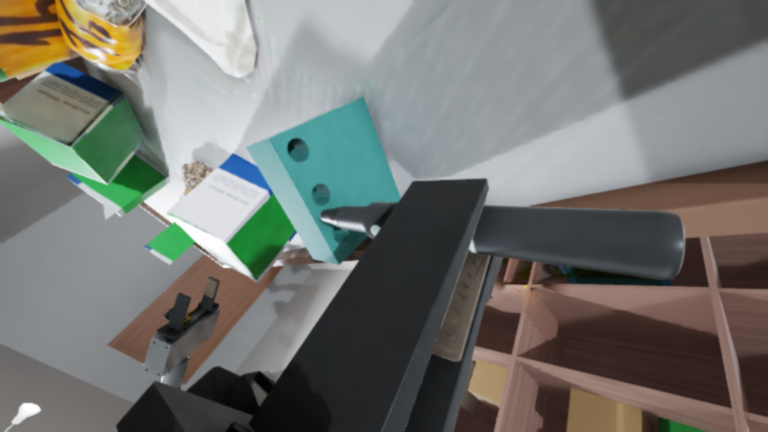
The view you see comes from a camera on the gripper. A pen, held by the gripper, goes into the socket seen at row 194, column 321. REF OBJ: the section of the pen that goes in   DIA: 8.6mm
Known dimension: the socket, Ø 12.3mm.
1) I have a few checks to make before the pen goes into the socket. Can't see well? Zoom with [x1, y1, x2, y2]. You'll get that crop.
[250, 150, 370, 270]
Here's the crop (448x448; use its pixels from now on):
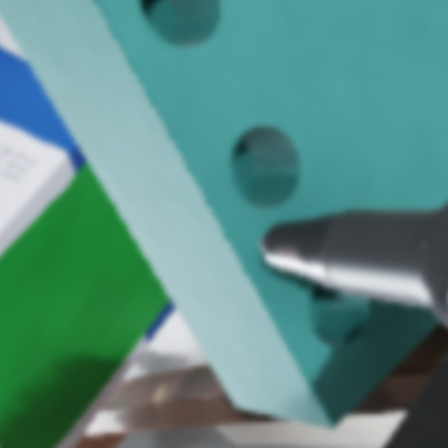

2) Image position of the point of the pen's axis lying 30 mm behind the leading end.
(429, 257)

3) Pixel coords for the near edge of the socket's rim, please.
(230, 166)

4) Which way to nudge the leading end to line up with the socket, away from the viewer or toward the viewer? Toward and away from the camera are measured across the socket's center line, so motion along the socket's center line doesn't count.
Away

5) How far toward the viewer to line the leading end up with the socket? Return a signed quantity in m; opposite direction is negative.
-0.0080

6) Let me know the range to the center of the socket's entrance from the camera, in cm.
15.1 cm

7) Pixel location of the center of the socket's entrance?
(266, 166)

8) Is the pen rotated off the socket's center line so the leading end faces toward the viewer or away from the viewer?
Toward

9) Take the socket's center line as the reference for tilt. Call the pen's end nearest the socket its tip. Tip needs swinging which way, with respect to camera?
Away from the camera.

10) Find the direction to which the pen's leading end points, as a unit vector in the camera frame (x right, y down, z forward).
[-0.79, -0.06, 0.61]

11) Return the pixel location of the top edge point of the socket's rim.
(265, 125)

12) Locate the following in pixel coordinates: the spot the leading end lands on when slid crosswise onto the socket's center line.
(310, 164)

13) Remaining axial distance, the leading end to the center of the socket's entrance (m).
0.0103 m

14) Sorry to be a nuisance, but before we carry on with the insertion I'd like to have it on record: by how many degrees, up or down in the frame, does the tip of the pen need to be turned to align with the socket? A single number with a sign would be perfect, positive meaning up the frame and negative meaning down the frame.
-2°

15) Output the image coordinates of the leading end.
(264, 243)

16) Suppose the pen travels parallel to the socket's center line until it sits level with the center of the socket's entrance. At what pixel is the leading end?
(221, 241)
